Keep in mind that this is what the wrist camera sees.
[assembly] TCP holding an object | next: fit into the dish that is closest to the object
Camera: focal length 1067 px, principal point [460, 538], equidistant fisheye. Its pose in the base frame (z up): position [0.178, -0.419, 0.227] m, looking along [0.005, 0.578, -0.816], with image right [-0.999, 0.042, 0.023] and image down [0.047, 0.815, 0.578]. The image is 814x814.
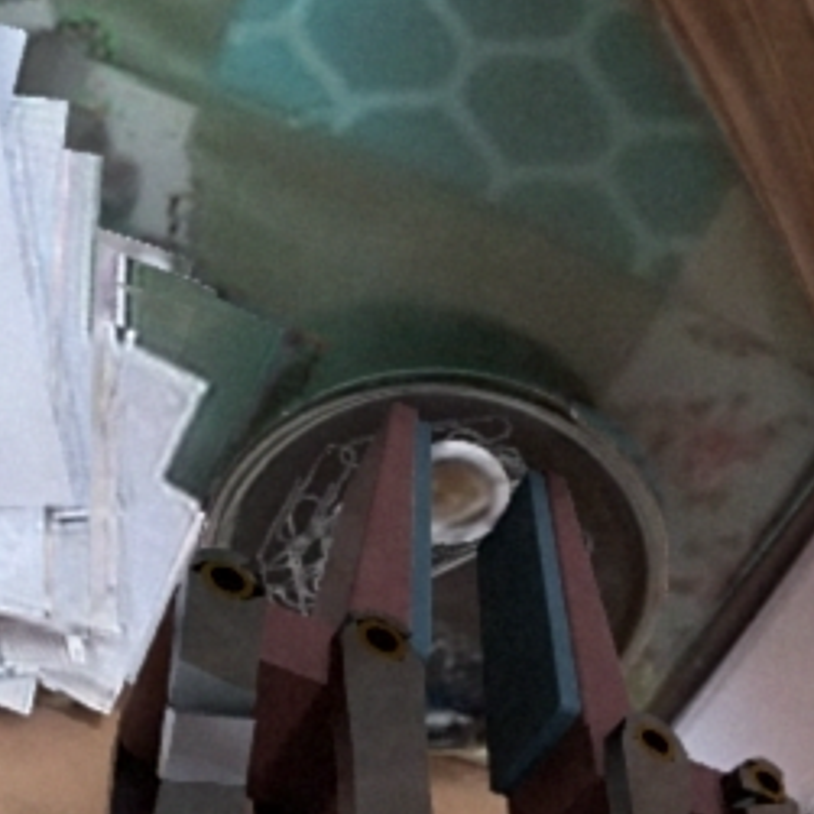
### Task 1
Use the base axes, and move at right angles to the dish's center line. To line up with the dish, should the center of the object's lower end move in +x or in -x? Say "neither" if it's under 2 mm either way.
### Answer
+x
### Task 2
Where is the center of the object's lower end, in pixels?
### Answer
[451, 490]
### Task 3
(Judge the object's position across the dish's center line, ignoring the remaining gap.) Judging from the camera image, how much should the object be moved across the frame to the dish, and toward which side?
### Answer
3 mm toward the left
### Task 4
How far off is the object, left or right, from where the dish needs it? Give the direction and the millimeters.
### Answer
3 mm right
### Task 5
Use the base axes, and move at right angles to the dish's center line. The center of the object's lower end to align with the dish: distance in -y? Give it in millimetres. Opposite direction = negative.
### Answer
-25
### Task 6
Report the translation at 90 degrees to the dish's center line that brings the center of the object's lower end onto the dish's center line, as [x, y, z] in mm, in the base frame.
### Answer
[4.4, 24.9, 0.0]
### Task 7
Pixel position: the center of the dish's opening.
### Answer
[434, 591]
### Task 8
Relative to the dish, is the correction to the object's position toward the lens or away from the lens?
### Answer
Away from the lens
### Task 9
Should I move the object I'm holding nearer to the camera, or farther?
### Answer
I should move it farther.
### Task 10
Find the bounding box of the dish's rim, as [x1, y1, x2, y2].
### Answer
[211, 390, 656, 747]
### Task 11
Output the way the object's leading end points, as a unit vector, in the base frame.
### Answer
[-0.01, 0.02, -1.00]
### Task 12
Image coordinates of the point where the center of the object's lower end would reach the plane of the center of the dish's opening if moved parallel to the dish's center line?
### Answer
[451, 480]
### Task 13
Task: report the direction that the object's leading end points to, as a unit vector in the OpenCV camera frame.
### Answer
[-0.02, -0.56, 0.83]
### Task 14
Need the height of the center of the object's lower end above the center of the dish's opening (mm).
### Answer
3 mm
